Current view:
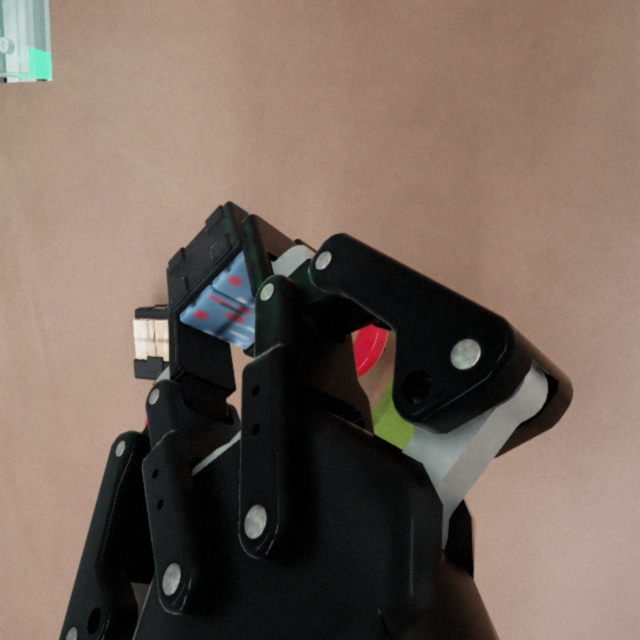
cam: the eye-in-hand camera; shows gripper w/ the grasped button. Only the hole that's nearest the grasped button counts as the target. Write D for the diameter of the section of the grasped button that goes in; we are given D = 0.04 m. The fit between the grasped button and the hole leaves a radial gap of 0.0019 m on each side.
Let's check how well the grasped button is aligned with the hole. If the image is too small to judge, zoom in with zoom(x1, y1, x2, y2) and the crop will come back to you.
zoom(140, 150, 470, 480)
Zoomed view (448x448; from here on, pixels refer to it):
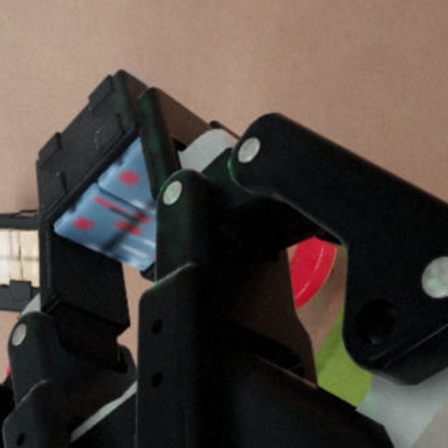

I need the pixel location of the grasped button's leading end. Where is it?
(290, 258)

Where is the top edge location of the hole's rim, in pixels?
(322, 256)

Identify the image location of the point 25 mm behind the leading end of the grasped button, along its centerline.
(236, 229)

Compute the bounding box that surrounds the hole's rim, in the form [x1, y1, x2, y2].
[245, 255, 334, 379]

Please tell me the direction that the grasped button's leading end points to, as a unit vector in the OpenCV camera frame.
[0.67, 0.37, 0.64]

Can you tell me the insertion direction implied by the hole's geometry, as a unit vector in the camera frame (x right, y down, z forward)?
[0.79, 0.50, 0.36]

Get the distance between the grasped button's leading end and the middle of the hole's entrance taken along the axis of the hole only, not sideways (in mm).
9.4 mm

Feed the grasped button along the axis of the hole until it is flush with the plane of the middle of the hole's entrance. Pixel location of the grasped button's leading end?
(313, 272)

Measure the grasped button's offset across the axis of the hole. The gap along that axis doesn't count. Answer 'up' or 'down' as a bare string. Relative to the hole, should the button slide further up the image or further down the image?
down

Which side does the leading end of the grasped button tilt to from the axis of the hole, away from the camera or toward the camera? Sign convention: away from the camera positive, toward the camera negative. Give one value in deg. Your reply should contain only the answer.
19

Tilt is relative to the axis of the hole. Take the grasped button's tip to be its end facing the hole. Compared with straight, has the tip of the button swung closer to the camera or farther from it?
farther

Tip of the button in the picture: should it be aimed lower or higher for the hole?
lower
